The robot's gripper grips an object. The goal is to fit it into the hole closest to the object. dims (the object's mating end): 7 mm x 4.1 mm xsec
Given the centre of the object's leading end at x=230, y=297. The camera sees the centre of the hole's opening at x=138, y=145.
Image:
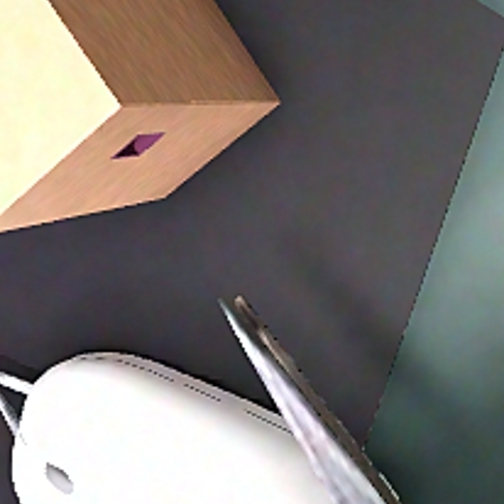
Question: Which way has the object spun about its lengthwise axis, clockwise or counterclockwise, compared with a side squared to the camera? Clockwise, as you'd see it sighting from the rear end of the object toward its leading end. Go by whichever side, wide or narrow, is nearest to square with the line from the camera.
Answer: counterclockwise
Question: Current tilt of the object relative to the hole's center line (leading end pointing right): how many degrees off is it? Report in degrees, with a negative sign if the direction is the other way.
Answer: 1
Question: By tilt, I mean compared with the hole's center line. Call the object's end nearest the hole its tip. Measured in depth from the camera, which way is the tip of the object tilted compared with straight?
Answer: Away from the camera
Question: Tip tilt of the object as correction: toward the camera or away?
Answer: As correction, the tip should be tilted 12° toward the camera.
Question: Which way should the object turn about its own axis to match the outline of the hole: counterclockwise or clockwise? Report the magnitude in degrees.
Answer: Unclear from this view: probably between 19° clockwise and 12° counterclockwise. I'd look again from closer, or from another side.
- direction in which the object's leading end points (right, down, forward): [-0.56, -0.83, 0.06]
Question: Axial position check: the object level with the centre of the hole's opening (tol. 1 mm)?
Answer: no
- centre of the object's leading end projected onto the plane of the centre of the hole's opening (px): x=127, y=148
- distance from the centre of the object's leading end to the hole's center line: 3.5 mm
